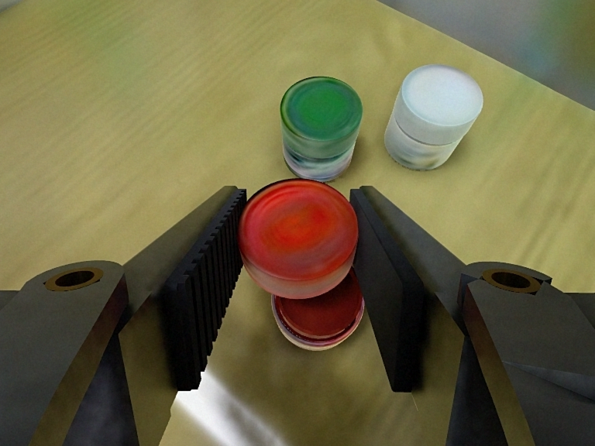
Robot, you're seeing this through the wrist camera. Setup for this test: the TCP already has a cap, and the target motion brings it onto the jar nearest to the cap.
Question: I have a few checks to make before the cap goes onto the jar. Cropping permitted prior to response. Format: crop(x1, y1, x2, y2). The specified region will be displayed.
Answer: crop(180, 160, 410, 390)
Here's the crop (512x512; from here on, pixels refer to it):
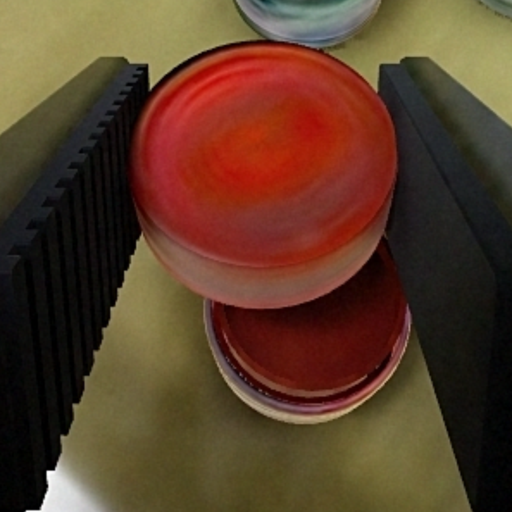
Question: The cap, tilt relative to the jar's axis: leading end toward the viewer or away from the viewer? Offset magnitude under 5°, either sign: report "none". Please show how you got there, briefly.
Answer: If it were straight, the cap would be seen about 20° from end-on
It's seen about 30° from end-on
Its top leans 30 - 20 = 10° away from the viewer, so its leading end points toward the viewer
Answer: Toward
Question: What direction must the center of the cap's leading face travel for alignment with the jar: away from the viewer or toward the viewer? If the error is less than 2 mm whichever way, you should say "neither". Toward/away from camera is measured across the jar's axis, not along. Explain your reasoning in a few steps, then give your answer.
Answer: Leading end at (262, 190), jar at (311, 291)
Gap along the axis ≈ 15.2 mm
Pushed straight on, it lands at (262, 224)
Its miss has a component of 61.0 px away from the viewer
Scale that way ≈ 6.56 px/mm
Offset = 61.0 / 6.56 = 9.3 mm
Answer: Toward
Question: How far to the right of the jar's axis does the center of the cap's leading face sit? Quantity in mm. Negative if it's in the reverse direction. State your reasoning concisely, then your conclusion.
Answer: Leading end at (262, 190), jar at (311, 291)
Gap along the axis ≈ 15.2 mm
Pushed straight on, it lands at (262, 224)
Its miss has a component of 55.5 px to the left
Scale that way ≈ 6.74 px/mm
Offset = 55.5 / 6.74 = 8.2 mm
Answer: -8.2
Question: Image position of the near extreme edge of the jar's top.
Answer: (301, 390)
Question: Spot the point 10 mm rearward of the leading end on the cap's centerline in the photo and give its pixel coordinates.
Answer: (261, 149)
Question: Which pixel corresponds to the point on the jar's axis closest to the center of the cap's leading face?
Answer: (318, 265)
